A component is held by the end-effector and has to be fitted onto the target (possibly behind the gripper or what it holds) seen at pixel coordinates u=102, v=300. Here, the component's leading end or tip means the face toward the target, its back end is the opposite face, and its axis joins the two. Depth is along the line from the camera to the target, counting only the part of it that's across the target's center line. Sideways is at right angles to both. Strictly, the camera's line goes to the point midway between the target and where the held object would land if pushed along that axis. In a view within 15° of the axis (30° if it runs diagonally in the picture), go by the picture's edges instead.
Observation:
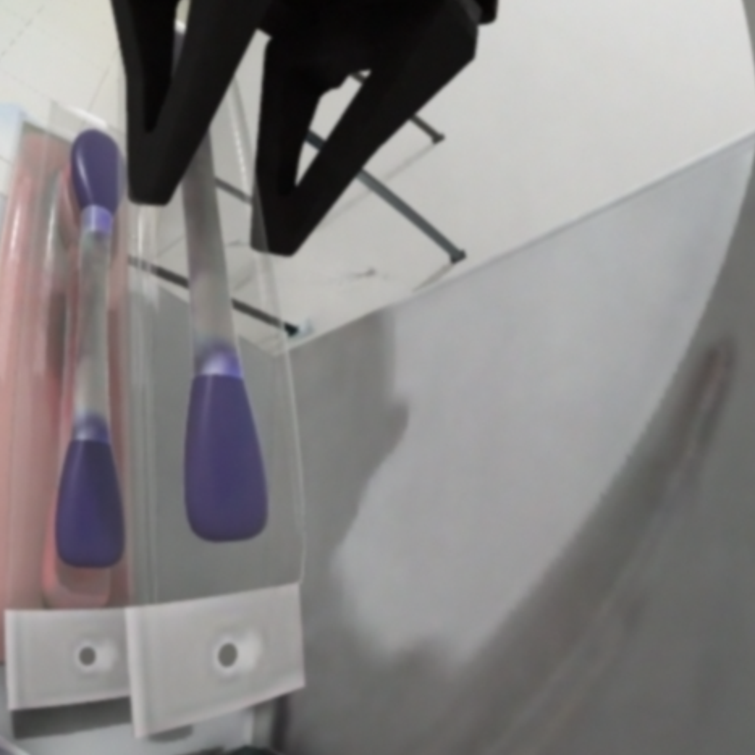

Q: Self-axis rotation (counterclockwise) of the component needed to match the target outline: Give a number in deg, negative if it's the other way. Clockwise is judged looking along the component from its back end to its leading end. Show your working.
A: Across its leading end, its midline runs from (171, 37) to (225, 710)
Matched to the target, that would run from (182, 43) to (207, 715)
So it's rolled about 3° counterclockwise
So: -3

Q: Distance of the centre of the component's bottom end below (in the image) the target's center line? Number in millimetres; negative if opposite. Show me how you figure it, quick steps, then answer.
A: Leading end at (193, 275), target at (102, 300)
Gap along the axis ≈ 36.9 mm
Pushed straight on, it lands at (107, 334)
Its miss has a component of 30.1 px down in the image
Scale that way ≈ 3.49 px/mm
Offset = 30.1 / 3.49 = 8.6 mm
So: 8.6

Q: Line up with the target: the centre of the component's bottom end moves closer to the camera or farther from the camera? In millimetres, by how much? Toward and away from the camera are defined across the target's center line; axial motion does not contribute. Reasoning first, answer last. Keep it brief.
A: Leading end at (193, 275), target at (102, 300)
Gap along the axis ≈ 36.9 mm
Pushed straight on, it lands at (107, 334)
Its miss has a component of 16.0 px closer to the camera
Scale that way ≈ 2.59 px/mm
Offset = 16.0 / 2.59 = 6.2 mm
So: farther, 6.2 mm

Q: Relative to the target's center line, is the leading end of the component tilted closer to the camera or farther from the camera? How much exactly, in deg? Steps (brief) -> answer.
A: Leading end at (193, 275)
10 mm back along its center line: (220, 255)
If it were straight, that would be at (223, 255)
The difference has a component of 2.3 px closer to the camera
At about 2.47 px/mm, that's 2.3 / 2.47 = 0.9 mm
Its back end leans asin(0.9 / 10) = 5° that way, so its leading end points farther from the camera
So: farther, 5 degrees
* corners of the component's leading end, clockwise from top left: (114, 11), (222, 64), (299, 685), (129, 736)
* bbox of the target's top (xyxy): [41, 135, 153, 537]
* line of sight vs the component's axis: 48 degrees
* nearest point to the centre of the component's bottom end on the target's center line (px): (185, 237)
